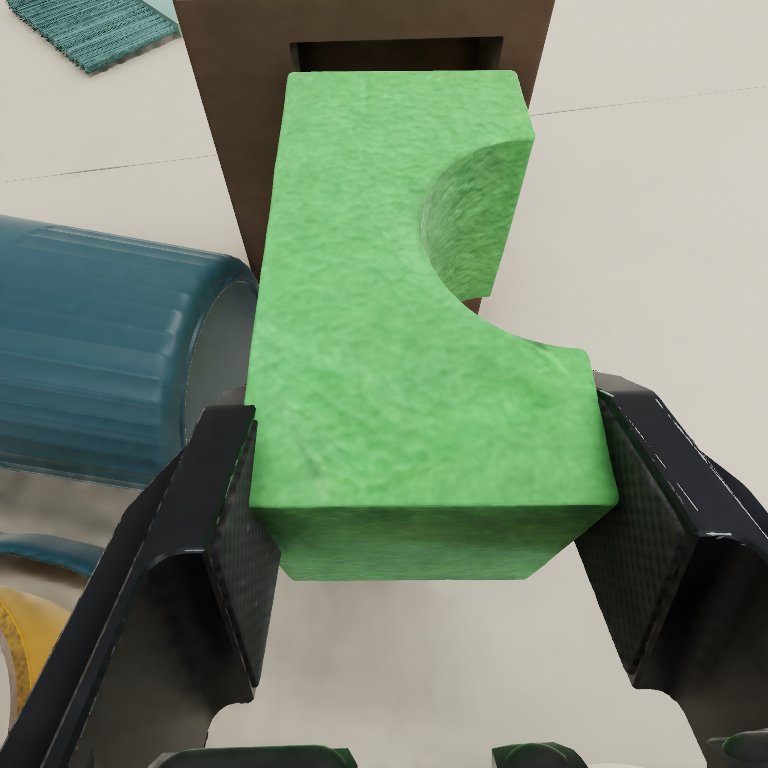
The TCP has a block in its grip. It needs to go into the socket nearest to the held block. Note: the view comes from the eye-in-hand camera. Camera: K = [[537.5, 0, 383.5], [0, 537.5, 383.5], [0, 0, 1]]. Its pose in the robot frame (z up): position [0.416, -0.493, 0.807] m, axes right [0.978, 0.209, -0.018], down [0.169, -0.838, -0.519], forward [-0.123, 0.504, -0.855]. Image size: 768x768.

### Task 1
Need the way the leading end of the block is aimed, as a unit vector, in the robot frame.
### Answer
[-0.22, 0.97, 0.00]
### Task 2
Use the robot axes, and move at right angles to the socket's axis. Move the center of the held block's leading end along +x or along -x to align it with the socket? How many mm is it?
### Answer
+x, 0.3 mm
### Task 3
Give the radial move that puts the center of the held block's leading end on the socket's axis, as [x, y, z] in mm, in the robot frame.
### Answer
[0.3, 0.1, -3.4]
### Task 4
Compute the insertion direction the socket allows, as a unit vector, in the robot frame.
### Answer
[-0.28, 0.96, 0.00]
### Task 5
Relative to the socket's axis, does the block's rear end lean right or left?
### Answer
left
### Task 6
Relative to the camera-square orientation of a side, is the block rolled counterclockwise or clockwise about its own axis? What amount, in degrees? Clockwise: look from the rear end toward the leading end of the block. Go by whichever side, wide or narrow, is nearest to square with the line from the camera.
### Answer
clockwise, 4°
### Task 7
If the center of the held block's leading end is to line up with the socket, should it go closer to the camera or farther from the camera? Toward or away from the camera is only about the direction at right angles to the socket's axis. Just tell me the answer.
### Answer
farther
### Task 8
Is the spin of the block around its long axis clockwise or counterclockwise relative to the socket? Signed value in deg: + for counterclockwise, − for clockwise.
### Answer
0
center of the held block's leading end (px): (399, 165)
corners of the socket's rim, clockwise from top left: (288, 42), (504, 36), (473, 202), (311, 209)
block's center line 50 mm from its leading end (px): (406, 318)
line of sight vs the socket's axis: 34°
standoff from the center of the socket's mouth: 18.3 mm
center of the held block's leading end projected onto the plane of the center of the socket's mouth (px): (393, 123)
